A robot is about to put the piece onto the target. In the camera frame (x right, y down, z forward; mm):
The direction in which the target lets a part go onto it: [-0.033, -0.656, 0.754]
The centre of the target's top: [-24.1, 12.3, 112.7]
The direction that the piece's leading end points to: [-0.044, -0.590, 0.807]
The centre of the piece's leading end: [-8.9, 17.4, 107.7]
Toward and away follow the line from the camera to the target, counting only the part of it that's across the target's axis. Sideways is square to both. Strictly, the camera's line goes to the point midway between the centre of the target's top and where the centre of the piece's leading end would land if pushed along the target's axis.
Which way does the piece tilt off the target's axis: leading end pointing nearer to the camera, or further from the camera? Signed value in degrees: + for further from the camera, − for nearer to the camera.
5
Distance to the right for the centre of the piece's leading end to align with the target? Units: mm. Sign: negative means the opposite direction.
-14.9
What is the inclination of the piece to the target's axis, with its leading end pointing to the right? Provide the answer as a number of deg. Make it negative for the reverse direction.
0
